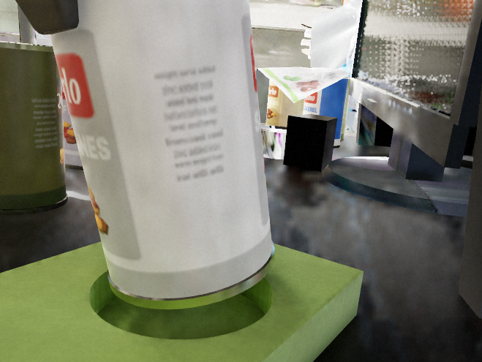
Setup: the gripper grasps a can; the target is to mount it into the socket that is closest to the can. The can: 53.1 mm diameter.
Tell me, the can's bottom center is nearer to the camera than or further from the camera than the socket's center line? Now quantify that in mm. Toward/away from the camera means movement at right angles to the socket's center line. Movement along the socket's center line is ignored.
8.3 mm further
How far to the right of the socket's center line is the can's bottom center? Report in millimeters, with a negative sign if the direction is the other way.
+2.5
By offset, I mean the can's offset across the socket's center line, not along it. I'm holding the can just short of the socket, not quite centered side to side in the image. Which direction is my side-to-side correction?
Leftward.
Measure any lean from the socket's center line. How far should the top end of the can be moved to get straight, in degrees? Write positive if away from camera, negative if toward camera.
+4°
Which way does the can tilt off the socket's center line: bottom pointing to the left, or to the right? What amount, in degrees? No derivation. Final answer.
11° right
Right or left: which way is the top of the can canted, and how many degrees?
Left, 11 degrees
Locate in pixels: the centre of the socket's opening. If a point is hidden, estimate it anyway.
(184, 288)
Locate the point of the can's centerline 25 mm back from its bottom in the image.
(181, 189)
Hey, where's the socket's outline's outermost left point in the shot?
(90, 287)
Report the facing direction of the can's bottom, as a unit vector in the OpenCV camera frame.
[0.09, 0.92, 0.37]
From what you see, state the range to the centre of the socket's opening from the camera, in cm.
14.6 cm
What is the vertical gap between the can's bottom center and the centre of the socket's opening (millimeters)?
5.4
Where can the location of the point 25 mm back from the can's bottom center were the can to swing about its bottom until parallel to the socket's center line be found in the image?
(197, 187)
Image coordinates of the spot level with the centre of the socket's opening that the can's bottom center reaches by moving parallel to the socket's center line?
(193, 277)
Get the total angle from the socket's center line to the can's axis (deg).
11
